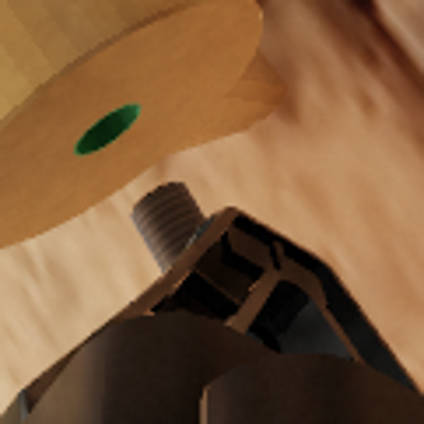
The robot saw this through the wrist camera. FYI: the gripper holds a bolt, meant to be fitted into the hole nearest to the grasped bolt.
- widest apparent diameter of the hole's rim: 75 px
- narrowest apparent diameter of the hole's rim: 24 px
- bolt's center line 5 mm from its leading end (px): (178, 235)
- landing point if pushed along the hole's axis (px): (113, 138)
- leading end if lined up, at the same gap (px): (150, 189)
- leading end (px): (155, 196)
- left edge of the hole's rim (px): (77, 152)
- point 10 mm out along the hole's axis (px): (161, 203)
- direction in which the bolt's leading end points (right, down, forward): [-0.53, -0.76, 0.38]

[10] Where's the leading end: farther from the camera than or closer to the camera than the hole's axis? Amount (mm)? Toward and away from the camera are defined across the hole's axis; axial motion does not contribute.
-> 3 mm farther
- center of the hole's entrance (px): (108, 129)

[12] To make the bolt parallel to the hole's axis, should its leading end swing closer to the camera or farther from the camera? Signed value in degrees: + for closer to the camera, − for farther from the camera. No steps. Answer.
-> 0
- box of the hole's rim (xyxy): [76, 105, 138, 153]

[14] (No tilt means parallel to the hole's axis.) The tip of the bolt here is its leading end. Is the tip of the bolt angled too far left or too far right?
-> Too far right

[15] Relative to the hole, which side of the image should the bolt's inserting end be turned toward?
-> Left
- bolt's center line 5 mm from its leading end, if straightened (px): (182, 233)
